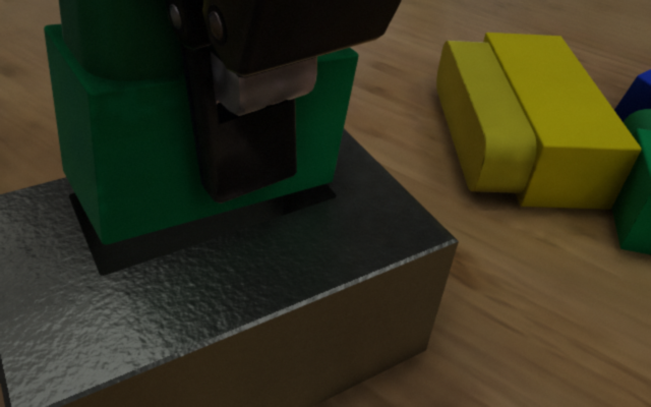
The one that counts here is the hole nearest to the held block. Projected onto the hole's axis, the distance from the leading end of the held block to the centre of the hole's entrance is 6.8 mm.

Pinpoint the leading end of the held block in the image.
(204,175)
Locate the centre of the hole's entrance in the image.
(205,195)
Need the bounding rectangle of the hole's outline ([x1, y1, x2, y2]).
[67, 135, 337, 276]
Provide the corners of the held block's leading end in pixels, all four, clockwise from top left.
(61,169), (276,125), (334,181), (103,246)
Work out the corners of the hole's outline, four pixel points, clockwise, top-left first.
(67,194), (283,135), (337,196), (100,276)
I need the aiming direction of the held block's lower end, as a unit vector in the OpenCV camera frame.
[-0.16, 0.78, 0.61]
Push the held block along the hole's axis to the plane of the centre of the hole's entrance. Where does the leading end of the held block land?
(206,195)
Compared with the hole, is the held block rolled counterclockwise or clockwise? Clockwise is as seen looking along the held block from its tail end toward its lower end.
Counterclockwise
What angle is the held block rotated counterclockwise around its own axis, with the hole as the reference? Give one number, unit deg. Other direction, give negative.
4
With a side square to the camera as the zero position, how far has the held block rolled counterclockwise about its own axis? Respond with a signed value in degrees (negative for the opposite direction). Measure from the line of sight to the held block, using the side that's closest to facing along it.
27
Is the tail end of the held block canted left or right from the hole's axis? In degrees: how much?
6° right
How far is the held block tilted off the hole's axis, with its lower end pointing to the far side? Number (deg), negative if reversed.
-2
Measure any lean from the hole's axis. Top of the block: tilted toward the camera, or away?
Away
